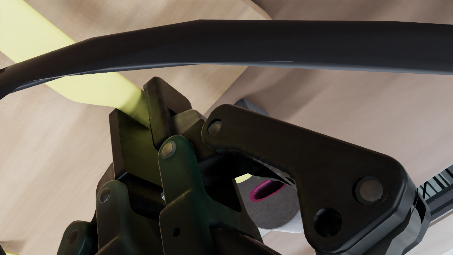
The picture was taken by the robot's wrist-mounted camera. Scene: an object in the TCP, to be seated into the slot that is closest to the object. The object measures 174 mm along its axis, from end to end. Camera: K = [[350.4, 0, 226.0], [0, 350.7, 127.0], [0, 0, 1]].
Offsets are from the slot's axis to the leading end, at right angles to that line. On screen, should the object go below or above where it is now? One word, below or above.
below
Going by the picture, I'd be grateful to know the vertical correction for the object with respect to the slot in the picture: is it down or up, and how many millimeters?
Down, 1 mm
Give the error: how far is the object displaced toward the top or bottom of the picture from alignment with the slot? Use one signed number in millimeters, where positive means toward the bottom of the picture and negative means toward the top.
-1 mm
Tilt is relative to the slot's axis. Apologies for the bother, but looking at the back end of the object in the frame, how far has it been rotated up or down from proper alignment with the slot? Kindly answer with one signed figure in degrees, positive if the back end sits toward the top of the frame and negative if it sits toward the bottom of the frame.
+11°
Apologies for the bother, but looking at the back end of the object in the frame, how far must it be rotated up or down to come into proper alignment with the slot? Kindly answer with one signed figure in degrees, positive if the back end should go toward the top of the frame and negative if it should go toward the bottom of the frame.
-11°
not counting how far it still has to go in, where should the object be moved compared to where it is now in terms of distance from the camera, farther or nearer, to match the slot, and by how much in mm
nearer, 3 mm
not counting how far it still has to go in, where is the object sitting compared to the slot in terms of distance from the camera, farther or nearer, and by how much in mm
farther, 3 mm
